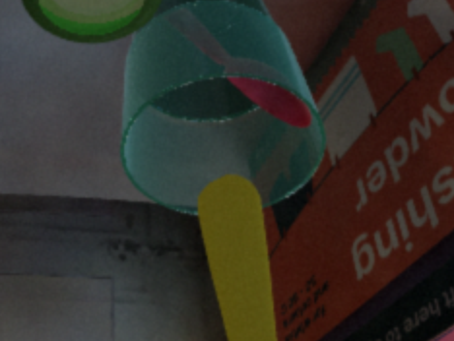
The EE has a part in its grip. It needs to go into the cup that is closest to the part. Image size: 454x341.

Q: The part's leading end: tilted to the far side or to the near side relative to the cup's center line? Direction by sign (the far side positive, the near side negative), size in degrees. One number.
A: 4

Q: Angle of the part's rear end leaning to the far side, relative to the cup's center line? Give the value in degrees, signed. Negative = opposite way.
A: -4

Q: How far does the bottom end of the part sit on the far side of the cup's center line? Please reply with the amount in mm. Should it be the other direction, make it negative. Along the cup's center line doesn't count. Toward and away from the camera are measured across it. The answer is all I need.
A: -0.1

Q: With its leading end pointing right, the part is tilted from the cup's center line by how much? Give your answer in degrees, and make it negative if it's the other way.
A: 0
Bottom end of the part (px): (228, 176)
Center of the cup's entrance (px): (224, 152)
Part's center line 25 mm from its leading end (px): (235, 219)
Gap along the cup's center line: 14.3 mm
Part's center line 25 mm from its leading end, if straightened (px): (235, 223)
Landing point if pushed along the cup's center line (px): (224, 152)
